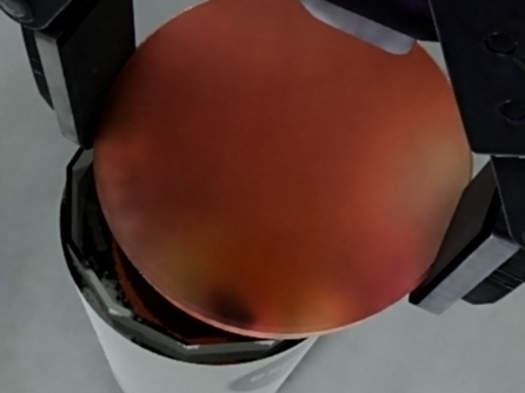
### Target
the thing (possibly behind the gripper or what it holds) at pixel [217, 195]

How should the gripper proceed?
Tilt the held component's top 3° to the right and 6° away from the viewer, pivoting on its leading end. Shift the held component 11.6 mm to the left and 6.5 mm toward the viewer. Then guide it straight on.
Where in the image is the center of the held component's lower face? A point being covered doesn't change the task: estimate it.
[277, 163]
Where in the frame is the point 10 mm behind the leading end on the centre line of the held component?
[281, 143]
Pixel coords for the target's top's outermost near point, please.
[183, 343]
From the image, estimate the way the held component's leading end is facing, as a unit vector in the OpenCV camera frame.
[0.02, 0.32, 0.95]
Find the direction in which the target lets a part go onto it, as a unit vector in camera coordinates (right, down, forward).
[-0.05, 0.41, 0.91]
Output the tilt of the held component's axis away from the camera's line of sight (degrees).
24°
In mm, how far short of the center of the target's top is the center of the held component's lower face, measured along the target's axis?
8.0 mm
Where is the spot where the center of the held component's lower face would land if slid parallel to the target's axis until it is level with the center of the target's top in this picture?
[272, 180]
